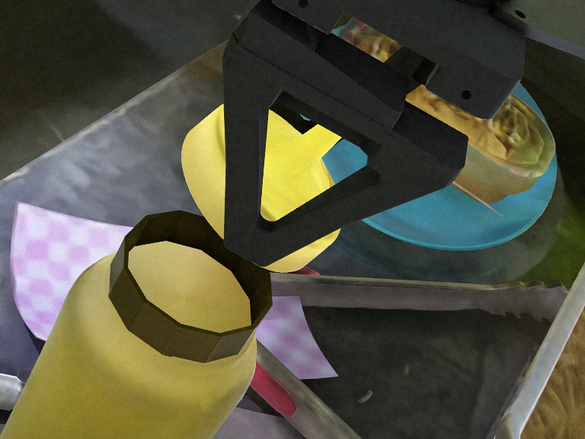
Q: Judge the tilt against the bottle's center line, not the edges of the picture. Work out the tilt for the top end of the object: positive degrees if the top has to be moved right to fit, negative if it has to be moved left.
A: -17°
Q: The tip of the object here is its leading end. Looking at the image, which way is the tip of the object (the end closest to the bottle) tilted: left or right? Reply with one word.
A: left
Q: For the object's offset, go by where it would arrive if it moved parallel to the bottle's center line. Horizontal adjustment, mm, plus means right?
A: -1 mm
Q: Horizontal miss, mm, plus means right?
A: 1 mm
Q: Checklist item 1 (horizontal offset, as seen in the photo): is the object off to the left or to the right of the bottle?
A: Right
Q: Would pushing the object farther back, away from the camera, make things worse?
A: Yes
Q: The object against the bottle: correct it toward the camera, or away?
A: toward the camera
